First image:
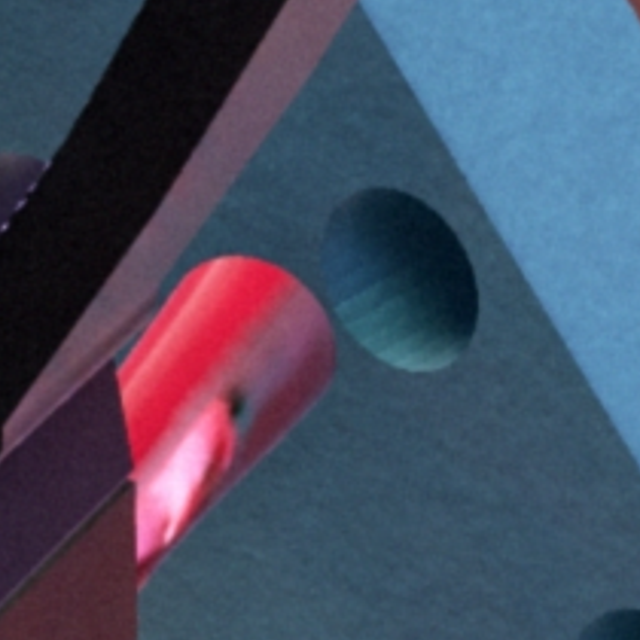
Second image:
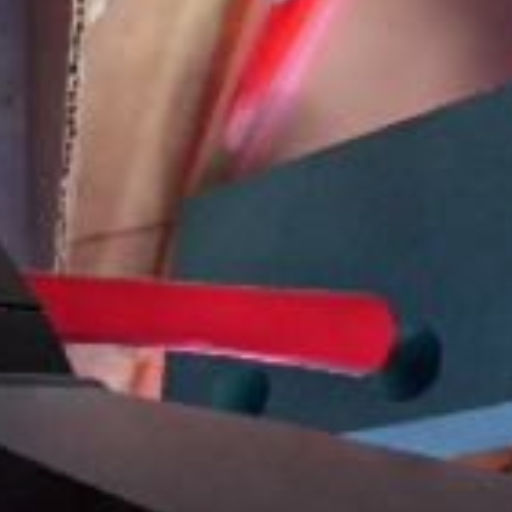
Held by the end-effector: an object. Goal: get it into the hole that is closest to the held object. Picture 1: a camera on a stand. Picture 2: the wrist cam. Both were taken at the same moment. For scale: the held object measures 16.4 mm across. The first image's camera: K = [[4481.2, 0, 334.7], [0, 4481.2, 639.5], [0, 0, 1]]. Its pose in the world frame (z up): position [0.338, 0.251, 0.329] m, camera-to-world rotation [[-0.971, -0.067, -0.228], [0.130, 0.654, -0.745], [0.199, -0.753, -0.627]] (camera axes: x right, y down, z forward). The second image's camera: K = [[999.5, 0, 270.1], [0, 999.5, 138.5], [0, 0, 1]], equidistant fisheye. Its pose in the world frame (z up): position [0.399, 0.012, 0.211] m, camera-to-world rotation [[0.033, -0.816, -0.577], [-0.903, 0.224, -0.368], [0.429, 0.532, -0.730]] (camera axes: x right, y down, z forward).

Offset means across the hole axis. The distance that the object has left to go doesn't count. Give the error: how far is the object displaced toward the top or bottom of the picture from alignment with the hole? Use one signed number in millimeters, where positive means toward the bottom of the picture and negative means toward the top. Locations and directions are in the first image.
-2 mm
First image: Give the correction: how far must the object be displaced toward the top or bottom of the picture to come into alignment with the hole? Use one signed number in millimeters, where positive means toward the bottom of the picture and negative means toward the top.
+2 mm
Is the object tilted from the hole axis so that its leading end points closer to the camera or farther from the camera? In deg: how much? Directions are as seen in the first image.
12.6° farther
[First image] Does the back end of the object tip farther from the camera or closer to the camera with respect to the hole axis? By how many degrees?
12.6° closer
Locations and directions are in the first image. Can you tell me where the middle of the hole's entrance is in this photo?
(398, 279)
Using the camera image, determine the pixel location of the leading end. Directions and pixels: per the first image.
(253, 337)
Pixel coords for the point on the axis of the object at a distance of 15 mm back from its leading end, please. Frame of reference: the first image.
(192, 417)
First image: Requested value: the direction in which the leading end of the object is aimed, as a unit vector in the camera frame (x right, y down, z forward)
[0.34, -0.52, 0.79]
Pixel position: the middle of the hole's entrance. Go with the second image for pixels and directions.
(404, 360)
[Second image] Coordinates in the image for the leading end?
(362, 334)
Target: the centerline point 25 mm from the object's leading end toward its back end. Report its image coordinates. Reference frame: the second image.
(265, 328)
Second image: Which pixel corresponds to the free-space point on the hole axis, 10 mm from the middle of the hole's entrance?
(380, 348)
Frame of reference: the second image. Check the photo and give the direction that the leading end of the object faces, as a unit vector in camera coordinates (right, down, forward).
[0.76, 0.17, 0.62]
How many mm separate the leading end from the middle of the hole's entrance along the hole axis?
20 mm
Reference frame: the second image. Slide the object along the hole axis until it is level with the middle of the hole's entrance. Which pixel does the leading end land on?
(413, 361)
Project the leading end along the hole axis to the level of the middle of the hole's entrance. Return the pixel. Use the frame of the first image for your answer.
(390, 258)
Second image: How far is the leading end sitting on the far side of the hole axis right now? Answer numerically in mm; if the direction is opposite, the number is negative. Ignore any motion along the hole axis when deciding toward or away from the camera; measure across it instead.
-2
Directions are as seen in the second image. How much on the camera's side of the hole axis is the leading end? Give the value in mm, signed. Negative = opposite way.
2
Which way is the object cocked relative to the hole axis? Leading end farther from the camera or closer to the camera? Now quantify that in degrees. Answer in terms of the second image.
4.3° closer
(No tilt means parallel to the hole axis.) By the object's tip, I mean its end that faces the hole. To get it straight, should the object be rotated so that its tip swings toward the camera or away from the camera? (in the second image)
Away from the camera
